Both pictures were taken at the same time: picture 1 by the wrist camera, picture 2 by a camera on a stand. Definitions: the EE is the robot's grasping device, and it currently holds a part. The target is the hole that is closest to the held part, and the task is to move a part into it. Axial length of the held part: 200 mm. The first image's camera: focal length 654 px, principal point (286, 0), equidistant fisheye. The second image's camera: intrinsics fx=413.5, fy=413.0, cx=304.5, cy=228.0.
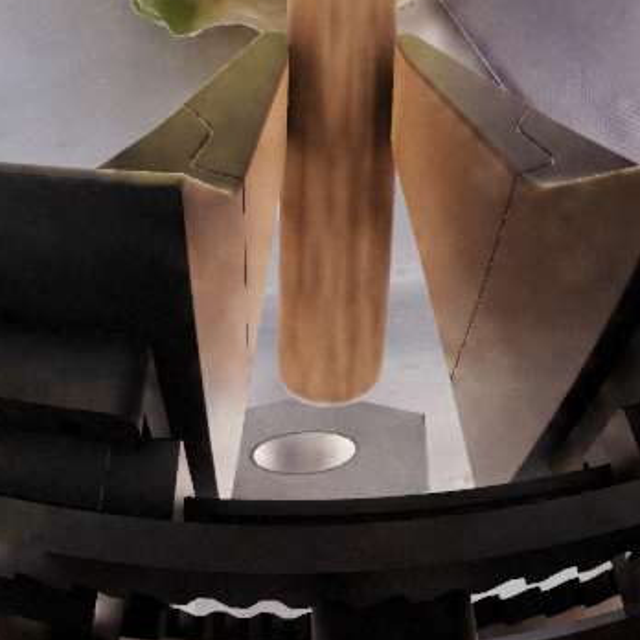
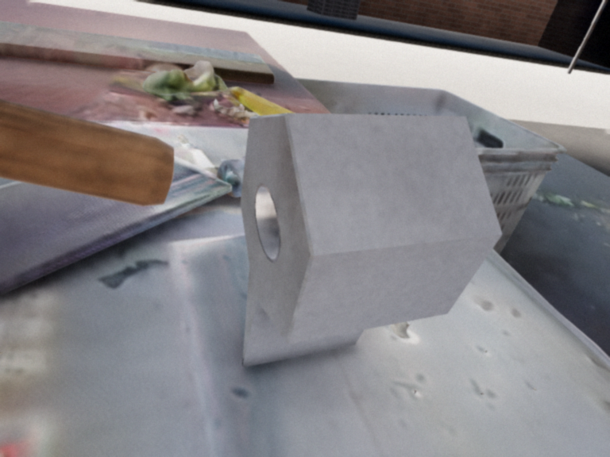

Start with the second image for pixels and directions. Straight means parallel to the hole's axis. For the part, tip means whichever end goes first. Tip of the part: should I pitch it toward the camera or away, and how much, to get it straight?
Toward, 3°
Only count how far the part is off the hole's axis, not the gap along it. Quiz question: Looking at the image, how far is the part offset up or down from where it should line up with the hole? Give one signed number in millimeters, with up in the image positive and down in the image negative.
+13.5 mm
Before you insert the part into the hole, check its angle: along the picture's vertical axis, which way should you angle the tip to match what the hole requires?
Up
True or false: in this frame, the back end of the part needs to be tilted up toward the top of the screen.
False
